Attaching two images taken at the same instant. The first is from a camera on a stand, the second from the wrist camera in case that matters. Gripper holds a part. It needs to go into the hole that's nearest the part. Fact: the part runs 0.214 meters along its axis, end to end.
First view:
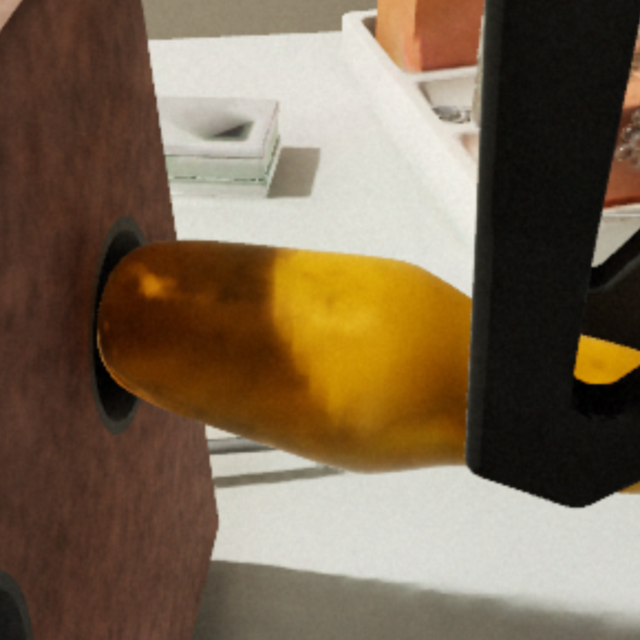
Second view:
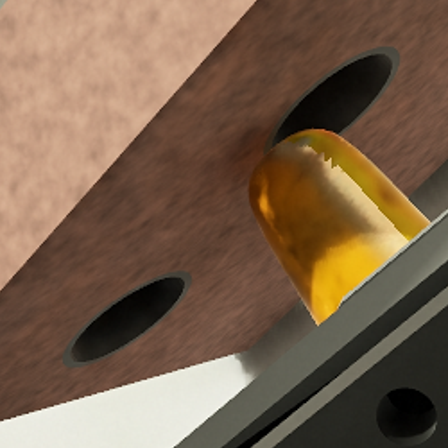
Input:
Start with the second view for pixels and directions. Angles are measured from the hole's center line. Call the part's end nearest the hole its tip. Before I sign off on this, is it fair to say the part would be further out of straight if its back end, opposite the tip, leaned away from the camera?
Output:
Yes
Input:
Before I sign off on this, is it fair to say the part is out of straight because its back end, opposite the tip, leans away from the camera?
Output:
Yes
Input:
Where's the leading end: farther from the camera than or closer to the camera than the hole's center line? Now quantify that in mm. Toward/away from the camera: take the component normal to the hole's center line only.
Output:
6.9 mm closer
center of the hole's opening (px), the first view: (124, 327)
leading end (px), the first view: (106, 308)
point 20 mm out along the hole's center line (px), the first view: (271, 337)
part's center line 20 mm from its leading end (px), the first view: (268, 344)
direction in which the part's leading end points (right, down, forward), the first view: [-0.97, -0.22, 0.06]
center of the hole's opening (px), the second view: (332, 108)
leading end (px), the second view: (276, 148)
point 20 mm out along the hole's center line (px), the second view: (406, 197)
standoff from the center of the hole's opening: 1.7 mm
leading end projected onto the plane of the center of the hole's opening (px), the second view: (270, 141)
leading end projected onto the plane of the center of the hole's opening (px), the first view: (92, 307)
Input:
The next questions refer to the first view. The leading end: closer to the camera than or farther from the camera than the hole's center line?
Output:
closer
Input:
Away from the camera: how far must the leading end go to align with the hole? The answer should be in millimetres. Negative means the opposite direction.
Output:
13.0
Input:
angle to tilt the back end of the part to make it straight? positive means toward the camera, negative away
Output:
+3°
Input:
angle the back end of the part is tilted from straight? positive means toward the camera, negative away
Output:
-3°
